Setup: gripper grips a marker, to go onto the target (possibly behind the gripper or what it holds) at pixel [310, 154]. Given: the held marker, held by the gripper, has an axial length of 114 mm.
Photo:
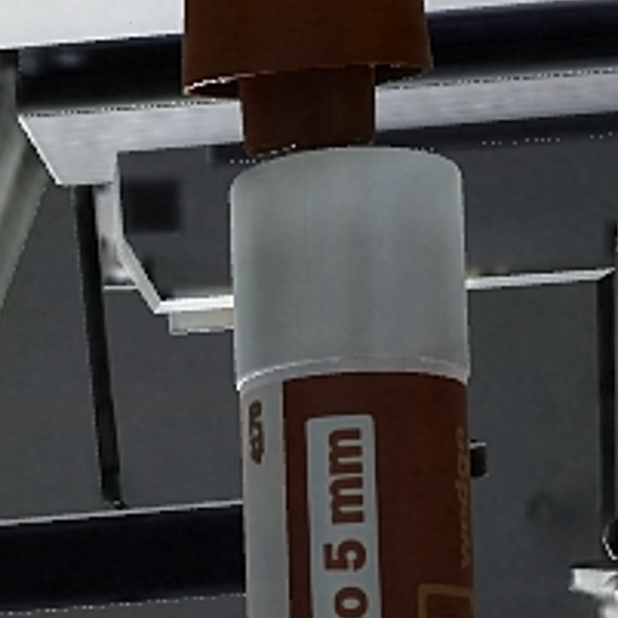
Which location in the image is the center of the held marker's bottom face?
(344, 180)

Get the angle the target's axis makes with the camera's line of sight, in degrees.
86°

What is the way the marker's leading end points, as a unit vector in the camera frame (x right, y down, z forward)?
[-0.02, -1.00, 0.09]

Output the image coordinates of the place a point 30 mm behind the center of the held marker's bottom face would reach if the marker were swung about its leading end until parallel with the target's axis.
(365, 564)

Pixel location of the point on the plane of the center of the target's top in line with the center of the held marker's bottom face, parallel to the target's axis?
(343, 153)

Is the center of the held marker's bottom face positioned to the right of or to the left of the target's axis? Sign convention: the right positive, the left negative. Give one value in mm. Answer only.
2.5

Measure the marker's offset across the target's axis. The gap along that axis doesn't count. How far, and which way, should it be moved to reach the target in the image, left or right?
2.5 mm left

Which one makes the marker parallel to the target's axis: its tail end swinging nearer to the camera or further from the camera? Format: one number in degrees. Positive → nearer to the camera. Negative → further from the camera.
-13

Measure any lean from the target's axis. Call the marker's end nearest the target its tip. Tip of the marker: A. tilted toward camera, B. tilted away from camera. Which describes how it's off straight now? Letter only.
B

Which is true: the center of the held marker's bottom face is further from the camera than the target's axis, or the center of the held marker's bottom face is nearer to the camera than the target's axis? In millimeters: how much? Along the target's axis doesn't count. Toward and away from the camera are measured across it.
Hard to tell from this view: probably between 3.0 mm nearer and 10.0 mm further. A closer look or another angle would help.

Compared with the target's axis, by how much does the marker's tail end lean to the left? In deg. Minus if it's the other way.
1
